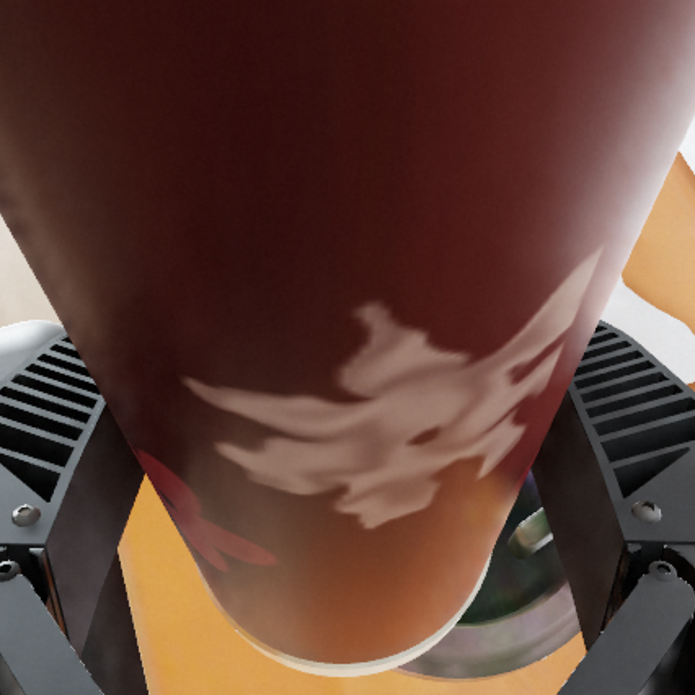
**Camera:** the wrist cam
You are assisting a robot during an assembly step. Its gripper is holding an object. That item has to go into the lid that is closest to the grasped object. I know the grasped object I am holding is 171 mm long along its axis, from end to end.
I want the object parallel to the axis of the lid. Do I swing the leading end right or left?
Left
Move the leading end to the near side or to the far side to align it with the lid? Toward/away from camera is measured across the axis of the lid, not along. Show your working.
Leading end at (343, 534), lid at (453, 481)
Gap along the axis ≈ 12.3 mm
Pushed straight in, it lands at (342, 548)
Its miss has a component of 91.3 px to the near side
Scale that way ≈ 3.97 px/mm
Offset = 91.3 / 3.97 = 23.0 mm
Final answer: Far side
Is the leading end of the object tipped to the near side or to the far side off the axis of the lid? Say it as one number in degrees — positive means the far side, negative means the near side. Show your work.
If it were straight, the object would be seen about 15° from end-on
It's seen about 24° from end-on
Its upper end leans 24 - 15 = 9° to the far side, so its leading end points to the near side
Final answer: -9
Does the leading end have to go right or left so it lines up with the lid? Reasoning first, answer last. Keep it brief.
Leading end at (343, 534), lid at (453, 481)
Gap along the axis ≈ 12.3 mm
Pushed straight in, it lands at (342, 548)
Its miss has a component of 93.9 px left
Scale that way ≈ 4.11 px/mm
Offset = 93.9 / 4.11 = 22.8 mm
Final answer: Right
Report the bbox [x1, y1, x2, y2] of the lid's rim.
[311, 353, 595, 628]
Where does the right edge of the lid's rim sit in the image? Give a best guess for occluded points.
(596, 514)
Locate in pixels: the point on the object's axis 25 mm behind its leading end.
(341, 484)
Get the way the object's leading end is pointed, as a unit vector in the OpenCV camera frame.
[0.02, 0.58, 0.81]
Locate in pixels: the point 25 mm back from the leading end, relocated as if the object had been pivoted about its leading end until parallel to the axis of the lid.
(344, 502)
